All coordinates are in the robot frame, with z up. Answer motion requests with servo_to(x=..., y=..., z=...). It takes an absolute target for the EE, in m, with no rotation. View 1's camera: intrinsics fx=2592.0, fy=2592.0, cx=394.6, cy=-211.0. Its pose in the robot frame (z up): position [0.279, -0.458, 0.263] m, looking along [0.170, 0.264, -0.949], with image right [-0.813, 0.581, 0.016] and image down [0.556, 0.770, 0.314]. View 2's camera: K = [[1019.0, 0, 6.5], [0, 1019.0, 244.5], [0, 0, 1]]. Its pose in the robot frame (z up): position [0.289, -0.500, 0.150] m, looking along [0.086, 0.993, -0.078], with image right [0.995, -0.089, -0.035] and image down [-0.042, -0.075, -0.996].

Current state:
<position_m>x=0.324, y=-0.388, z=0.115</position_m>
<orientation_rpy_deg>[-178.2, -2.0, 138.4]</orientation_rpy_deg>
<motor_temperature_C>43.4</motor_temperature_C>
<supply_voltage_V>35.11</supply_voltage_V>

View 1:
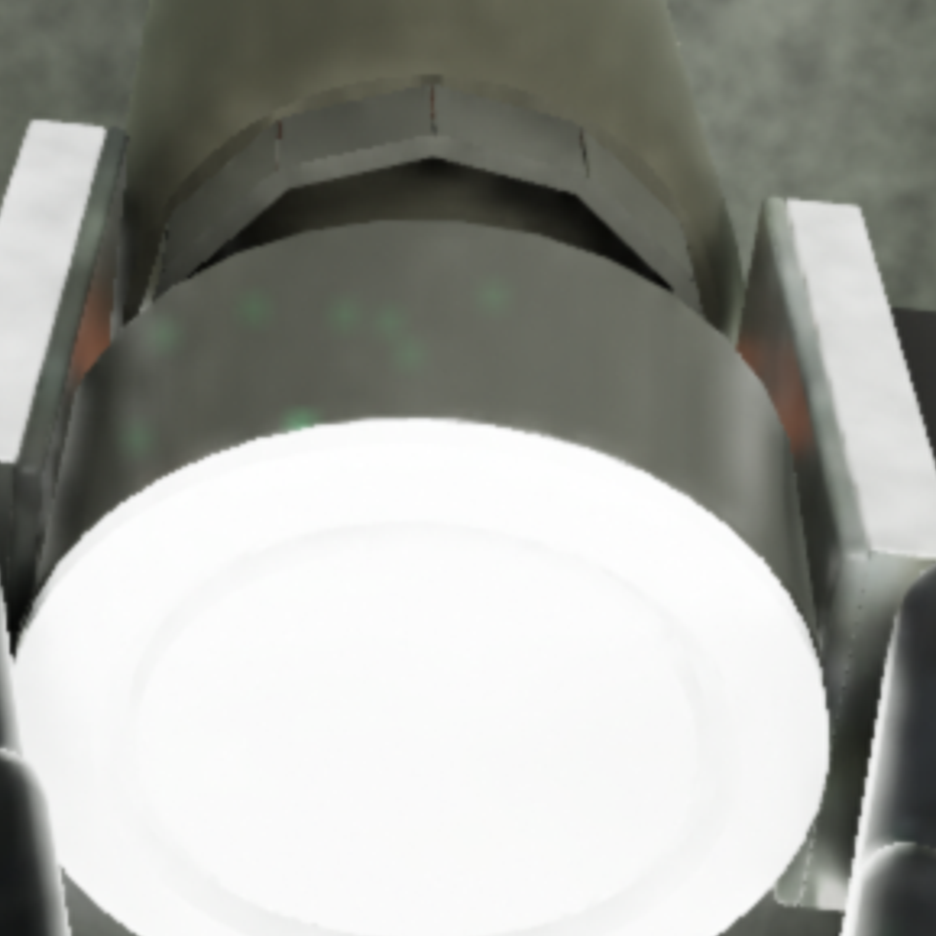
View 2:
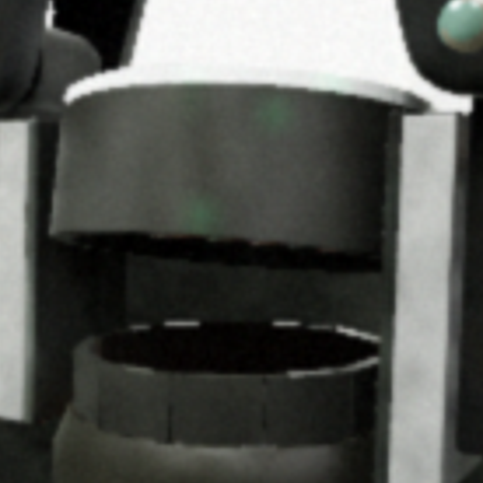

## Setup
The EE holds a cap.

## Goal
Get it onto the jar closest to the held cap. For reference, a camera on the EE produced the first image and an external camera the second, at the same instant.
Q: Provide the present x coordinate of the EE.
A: 0.324

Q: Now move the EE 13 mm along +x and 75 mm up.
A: servo_to(x=0.337, y=-0.388, z=0.190)
